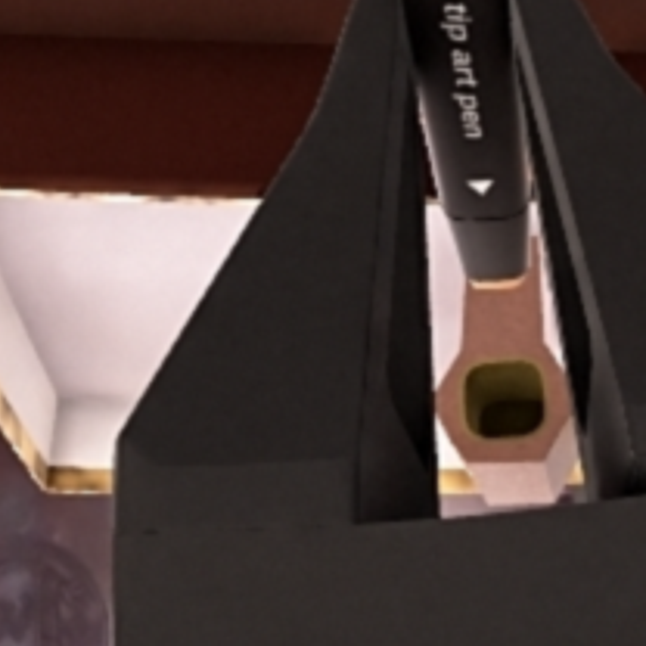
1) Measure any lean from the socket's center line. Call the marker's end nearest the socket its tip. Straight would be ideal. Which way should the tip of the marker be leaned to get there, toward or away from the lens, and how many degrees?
Away from the lens, 3°
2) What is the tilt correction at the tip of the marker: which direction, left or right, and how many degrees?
Right, 3°
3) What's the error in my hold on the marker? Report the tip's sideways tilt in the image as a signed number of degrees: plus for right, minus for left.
-3°
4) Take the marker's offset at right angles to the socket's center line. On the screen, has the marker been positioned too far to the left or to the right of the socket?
It has been positioned too far to the right.
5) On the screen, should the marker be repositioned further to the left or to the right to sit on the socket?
It should be repositioned further to the left.
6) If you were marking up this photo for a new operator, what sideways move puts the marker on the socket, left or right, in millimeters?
Left, 6.4 mm
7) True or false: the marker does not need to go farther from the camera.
False
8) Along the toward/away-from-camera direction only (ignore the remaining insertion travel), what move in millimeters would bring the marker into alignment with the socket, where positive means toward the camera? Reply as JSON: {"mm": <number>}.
{"mm": -3.0}
